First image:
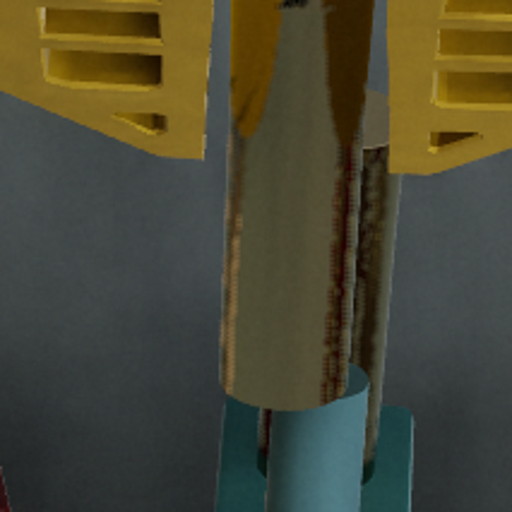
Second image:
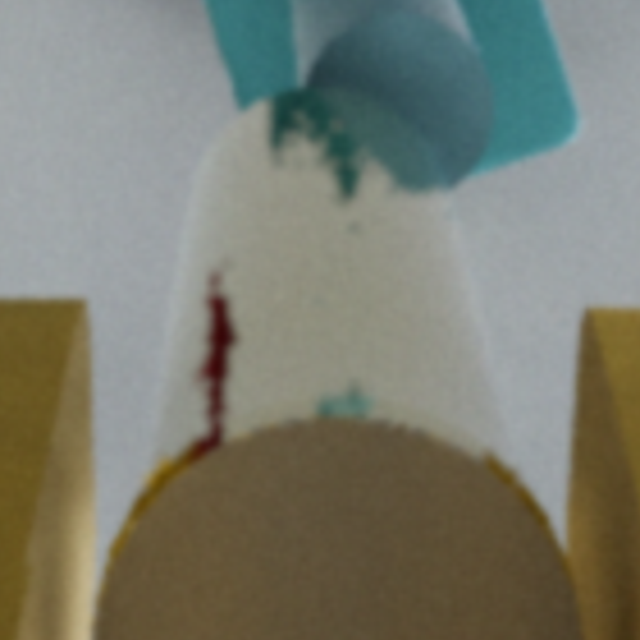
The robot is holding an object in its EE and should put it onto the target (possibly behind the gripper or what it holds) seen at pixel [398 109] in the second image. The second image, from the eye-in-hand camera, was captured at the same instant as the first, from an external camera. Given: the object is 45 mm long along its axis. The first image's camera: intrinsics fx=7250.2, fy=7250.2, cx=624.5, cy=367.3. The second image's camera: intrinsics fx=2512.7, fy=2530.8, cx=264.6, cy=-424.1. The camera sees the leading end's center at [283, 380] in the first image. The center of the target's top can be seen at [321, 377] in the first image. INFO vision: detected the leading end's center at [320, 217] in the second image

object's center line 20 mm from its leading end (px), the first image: [292, 195]
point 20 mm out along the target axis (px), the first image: [335, 193]
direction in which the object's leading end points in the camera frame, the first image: [-0.07, 0.89, 0.46]
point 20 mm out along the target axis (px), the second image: [430, 231]
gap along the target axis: 1.8 mm
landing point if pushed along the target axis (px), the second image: [318, 207]
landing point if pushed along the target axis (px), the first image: [282, 397]
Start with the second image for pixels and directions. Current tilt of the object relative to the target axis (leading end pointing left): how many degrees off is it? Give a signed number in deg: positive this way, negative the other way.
-1
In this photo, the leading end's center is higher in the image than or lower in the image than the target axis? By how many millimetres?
lower, 4.7 mm
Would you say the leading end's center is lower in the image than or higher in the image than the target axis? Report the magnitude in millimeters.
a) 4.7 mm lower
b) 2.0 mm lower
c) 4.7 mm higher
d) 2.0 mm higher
a
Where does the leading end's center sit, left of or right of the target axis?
left
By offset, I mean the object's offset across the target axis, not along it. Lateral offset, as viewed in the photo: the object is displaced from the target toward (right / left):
Left
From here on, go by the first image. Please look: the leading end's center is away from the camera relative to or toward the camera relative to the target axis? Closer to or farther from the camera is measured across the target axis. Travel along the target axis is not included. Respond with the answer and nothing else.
toward
